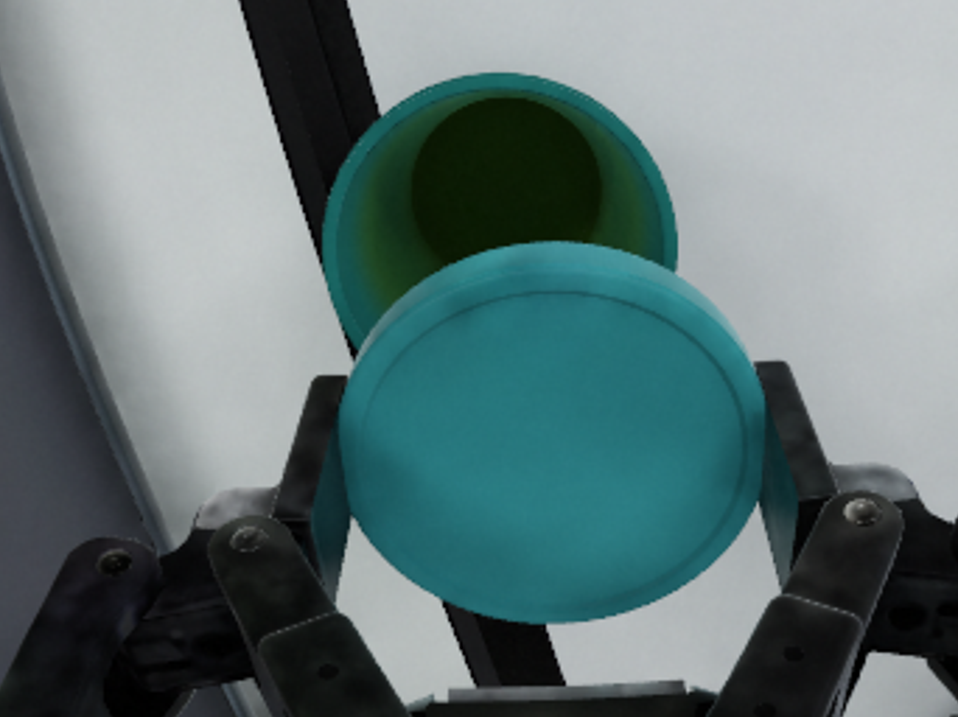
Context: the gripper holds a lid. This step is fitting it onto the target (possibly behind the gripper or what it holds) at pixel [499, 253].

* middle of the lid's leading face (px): (552, 434)
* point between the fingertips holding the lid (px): (550, 392)
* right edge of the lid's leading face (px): (760, 431)
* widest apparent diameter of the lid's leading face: 417 px
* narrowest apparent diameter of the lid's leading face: 349 px
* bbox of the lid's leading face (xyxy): [343, 241, 760, 592]
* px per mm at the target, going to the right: 5.4
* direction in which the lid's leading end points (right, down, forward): [0.01, -0.25, 0.97]

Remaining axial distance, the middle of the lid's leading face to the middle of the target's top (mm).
Can't tell exactly from nearly end-on: about 17 to 37 mm. A look from the side would help.
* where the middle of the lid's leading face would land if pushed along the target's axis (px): (550, 394)
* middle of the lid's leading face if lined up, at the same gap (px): (495, 280)

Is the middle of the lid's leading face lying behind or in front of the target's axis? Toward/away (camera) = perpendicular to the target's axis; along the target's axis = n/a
behind

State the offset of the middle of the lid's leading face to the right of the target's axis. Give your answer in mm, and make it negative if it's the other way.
9.7

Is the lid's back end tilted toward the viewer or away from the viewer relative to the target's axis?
away
